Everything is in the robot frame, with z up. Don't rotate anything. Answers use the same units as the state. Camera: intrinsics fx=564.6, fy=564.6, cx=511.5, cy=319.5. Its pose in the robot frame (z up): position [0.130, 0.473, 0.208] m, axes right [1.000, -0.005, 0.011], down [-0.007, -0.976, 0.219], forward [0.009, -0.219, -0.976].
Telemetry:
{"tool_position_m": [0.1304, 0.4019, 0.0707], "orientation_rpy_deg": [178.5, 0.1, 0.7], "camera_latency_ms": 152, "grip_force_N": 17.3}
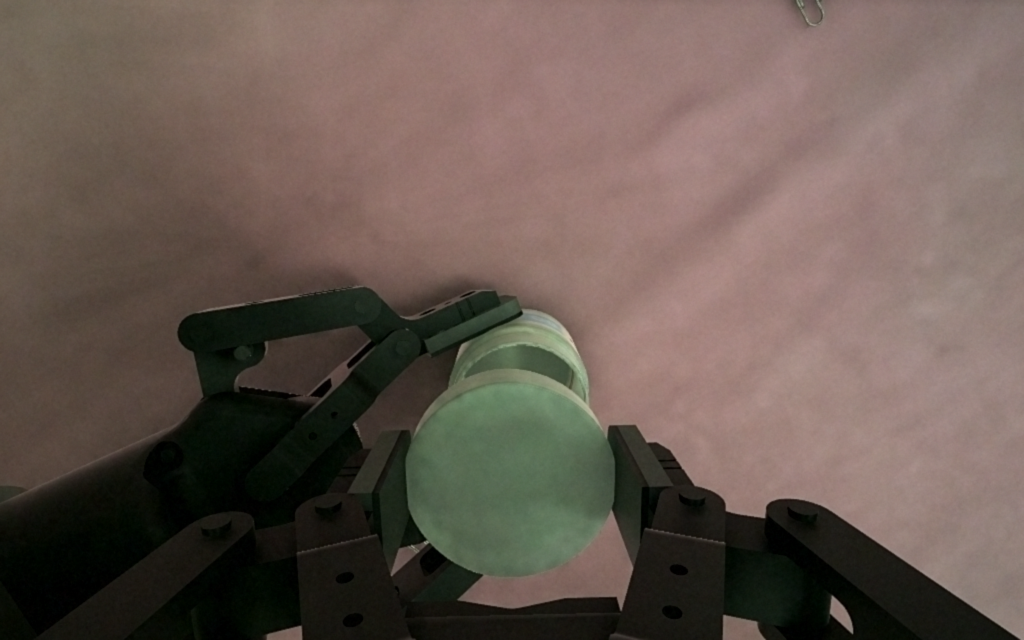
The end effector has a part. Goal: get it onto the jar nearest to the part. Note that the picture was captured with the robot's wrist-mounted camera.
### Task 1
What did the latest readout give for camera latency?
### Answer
152 ms
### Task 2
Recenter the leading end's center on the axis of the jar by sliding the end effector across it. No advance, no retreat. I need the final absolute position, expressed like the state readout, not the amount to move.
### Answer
[0.1338, 0.4060, 0.0707]
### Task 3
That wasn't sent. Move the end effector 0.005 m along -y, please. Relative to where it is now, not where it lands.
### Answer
[0.0000, -0.0050, 0.0000]
